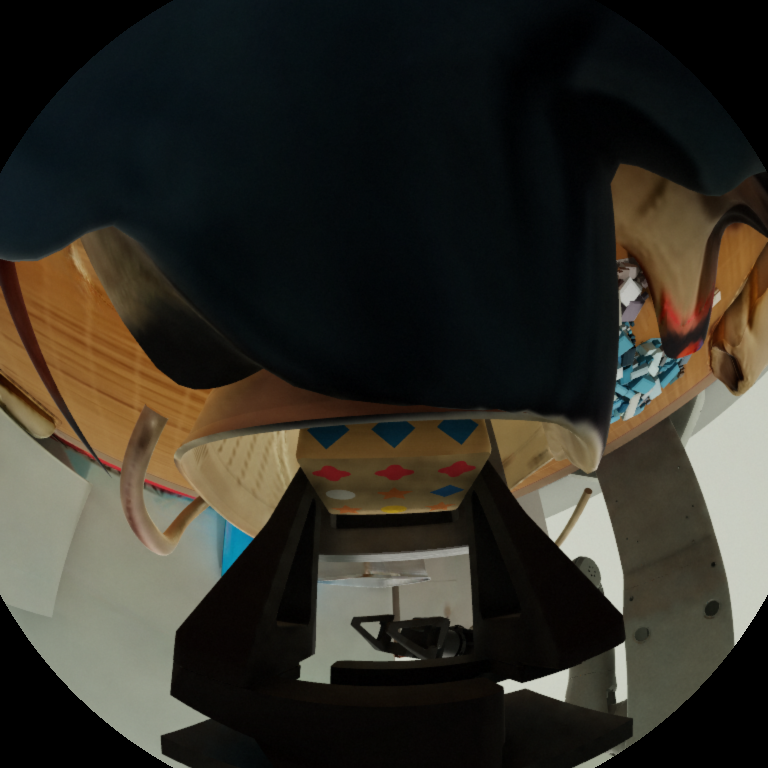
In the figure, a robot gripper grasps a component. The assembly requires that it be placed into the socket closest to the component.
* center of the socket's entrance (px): (391,468)
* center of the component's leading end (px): (391,458)
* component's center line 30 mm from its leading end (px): (391,423)
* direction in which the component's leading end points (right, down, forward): [0.02, 0.65, 0.76]
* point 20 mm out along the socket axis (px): (391,449)
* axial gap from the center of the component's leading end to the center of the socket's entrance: 5.3 mm
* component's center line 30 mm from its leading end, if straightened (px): (390,424)
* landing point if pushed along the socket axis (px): (391,463)
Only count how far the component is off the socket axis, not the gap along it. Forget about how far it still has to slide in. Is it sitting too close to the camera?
No
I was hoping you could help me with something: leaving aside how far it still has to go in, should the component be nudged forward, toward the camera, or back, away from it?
forward
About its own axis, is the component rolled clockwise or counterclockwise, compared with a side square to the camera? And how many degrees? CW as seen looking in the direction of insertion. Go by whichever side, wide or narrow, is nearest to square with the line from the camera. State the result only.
counterclockwise, 2 degrees
